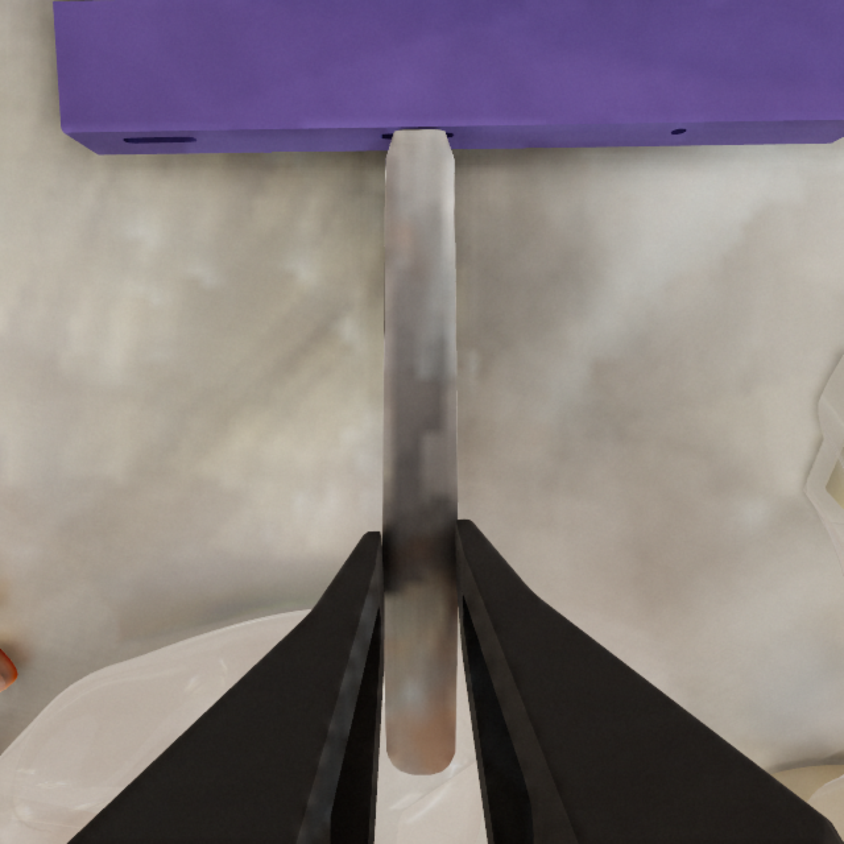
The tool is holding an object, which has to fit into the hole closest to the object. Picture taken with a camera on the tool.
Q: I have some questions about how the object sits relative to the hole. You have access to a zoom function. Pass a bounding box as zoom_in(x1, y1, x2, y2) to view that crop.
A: zoom_in(240, 30, 600, 390)
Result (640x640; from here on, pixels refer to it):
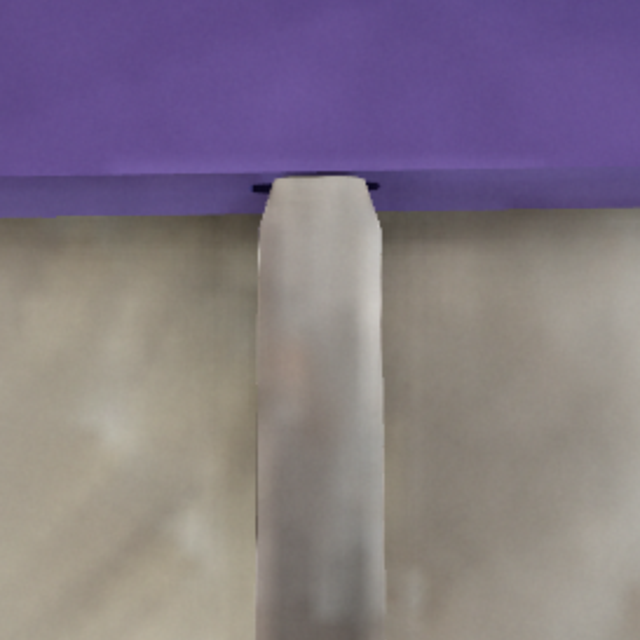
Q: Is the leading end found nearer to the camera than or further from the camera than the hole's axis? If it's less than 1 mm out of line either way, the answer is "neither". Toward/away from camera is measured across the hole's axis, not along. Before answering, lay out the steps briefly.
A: Leading end at x=319, y=176, hole at x=314, y=187
Gap along the axis ≈ 0.6 mm
Pushed straight in, it lands at x=319, y=170
Its miss has a component of 17.5 px nearer to the camera
Scale that way ≈ 4.71 px/mm
Offset = 17.5 / 4.71 = 3.7 mm
Final answer: nearer
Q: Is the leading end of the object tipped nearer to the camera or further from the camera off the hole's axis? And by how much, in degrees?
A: nearer, 15°
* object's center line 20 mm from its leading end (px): x=319, y=411
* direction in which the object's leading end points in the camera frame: [0.00, -0.94, -0.35]
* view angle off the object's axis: 83°
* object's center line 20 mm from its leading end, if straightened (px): x=320, y=408
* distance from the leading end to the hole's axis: 3.7 mm
